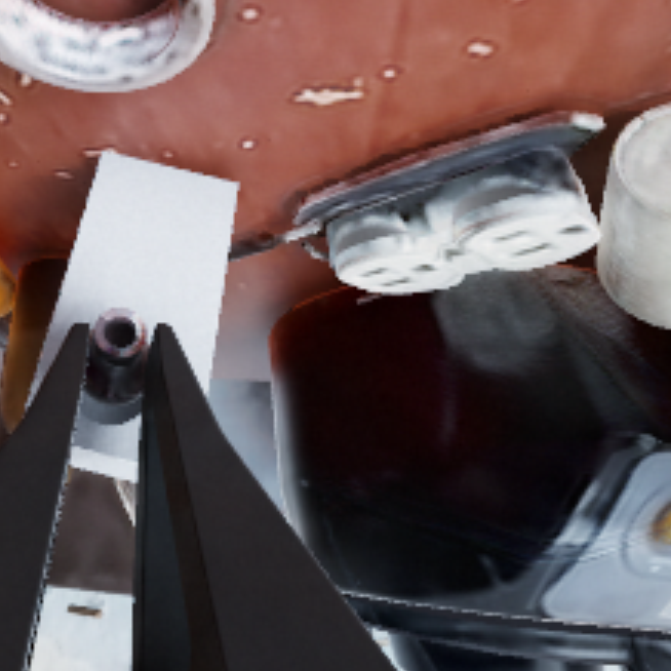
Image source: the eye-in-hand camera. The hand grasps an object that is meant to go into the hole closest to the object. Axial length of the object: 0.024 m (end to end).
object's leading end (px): (113, 371)
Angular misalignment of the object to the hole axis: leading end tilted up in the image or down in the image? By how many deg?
down, 2°
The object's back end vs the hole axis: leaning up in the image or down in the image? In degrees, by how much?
up, 2°
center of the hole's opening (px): (109, 382)
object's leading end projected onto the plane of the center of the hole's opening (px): (112, 375)
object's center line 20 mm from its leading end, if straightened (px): (121, 343)
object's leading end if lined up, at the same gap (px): (110, 379)
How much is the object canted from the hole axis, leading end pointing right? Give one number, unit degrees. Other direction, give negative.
0
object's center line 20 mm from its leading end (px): (121, 340)
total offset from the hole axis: 1.8 mm
